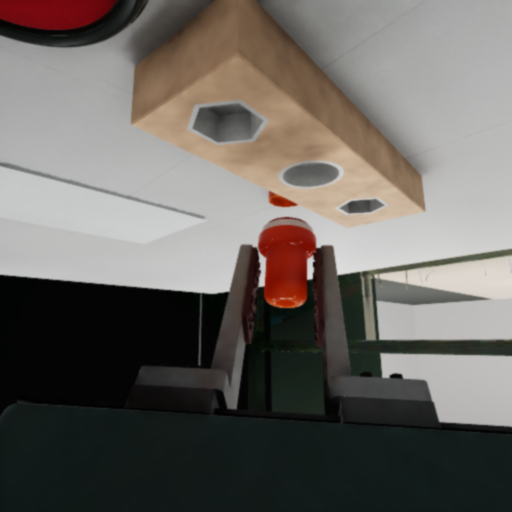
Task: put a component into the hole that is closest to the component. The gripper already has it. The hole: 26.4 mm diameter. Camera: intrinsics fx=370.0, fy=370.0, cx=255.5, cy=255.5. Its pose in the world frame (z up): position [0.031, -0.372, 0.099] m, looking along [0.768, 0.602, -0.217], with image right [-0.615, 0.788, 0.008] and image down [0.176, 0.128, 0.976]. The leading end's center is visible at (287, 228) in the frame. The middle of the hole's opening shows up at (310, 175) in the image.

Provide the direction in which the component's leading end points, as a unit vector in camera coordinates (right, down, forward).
[0.06, -0.90, 0.42]

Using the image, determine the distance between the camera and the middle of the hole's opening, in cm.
18.1 cm

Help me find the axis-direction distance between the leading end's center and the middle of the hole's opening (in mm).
26.6 mm

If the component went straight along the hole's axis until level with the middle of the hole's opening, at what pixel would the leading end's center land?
(286, 174)

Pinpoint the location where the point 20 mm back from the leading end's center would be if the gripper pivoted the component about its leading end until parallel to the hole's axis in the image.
(288, 272)

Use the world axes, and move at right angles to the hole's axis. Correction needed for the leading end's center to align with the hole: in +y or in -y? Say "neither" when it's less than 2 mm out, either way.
+y

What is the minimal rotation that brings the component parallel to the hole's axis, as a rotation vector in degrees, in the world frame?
[-11, 7, 0]

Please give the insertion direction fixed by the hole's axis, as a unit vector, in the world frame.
[0.00, 0.00, -1.00]

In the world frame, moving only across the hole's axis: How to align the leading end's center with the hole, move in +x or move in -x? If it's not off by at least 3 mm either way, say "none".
-x

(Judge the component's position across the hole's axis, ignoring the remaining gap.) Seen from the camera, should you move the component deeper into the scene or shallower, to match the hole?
Deeper

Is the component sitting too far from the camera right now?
No

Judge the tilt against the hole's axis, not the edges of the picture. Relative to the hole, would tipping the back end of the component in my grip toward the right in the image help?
Yes

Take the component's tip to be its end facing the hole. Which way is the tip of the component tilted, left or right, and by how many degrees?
Right, 2 degrees

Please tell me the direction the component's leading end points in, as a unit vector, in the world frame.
[0.13, 0.19, -0.97]

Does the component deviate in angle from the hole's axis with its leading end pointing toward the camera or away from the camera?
Away

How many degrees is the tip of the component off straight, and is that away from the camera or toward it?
13°, away from the camera
